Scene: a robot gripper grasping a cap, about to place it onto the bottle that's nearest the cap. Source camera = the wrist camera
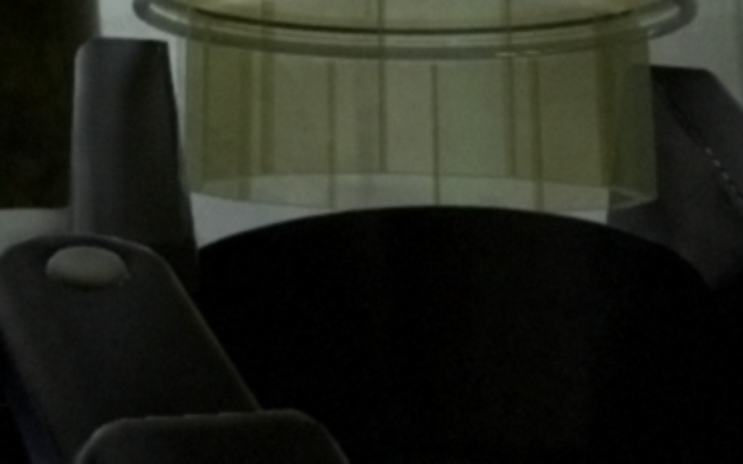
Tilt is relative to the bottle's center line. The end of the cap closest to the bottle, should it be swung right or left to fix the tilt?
It should be swung right.

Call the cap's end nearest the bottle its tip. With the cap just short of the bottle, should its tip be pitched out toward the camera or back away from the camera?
Out toward the camera

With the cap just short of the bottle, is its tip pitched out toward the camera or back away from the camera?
Back away from the camera
